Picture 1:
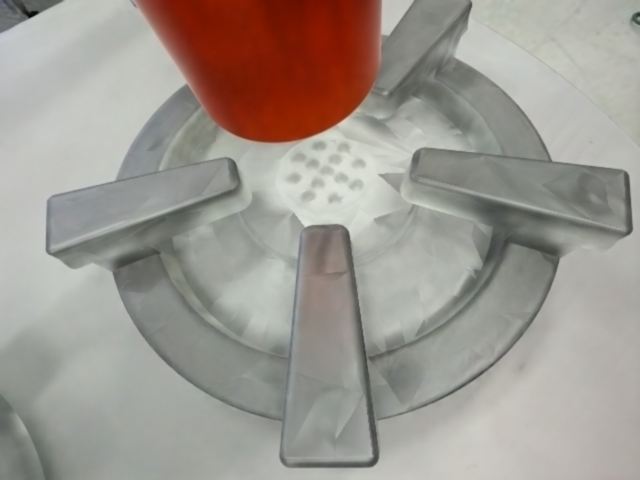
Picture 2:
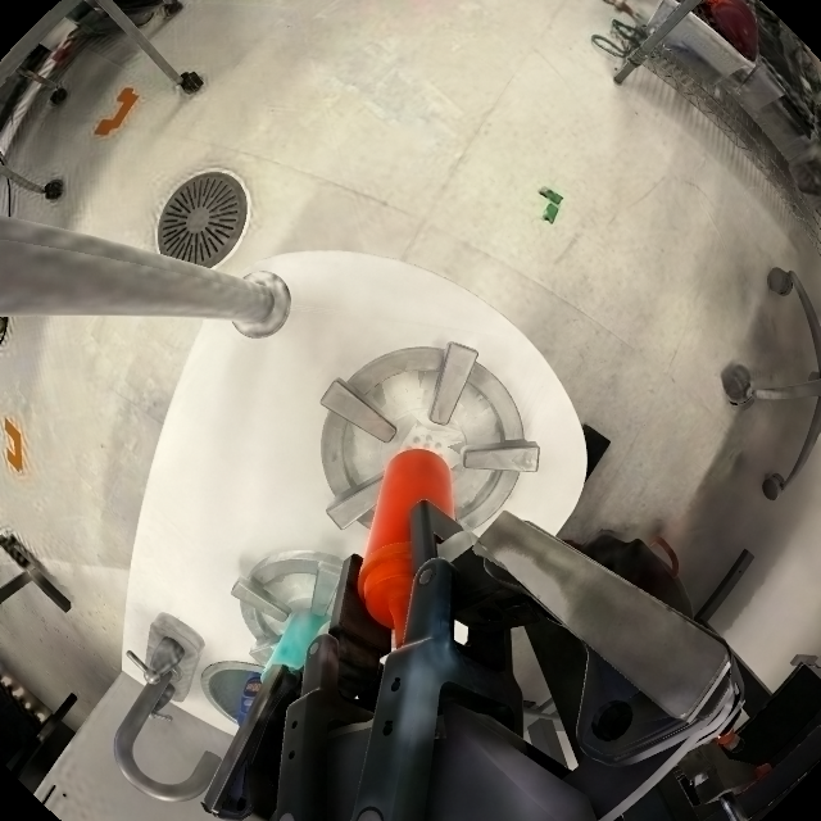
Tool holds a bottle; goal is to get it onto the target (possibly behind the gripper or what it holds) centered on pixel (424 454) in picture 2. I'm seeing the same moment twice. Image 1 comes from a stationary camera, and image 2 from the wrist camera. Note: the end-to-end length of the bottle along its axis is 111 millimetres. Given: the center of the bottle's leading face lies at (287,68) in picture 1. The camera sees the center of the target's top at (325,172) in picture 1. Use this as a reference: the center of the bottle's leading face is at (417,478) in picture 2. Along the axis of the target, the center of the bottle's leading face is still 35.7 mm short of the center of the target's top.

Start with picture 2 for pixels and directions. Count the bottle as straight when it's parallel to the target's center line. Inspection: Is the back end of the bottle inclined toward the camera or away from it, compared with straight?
The back end is inclined 6° away from the camera.

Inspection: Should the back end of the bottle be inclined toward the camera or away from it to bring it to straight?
The back end should be inclined 6° toward the camera.

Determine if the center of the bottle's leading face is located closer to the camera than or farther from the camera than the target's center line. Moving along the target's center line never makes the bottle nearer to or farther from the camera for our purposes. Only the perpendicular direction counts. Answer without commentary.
farther

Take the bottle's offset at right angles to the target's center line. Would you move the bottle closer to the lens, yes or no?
Yes

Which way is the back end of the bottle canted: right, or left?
It's canted left.
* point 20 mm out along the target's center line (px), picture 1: (320,122)
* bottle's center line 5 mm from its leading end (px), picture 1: (281,45)
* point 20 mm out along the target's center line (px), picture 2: (425,464)
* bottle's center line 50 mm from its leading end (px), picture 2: (415,532)
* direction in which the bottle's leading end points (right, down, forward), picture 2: [0.03, -0.29, 0.96]
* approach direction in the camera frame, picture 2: [-0.01, -0.18, 0.98]
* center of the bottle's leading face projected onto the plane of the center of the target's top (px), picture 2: (416,458)
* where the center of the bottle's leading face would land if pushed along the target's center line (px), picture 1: (306,175)
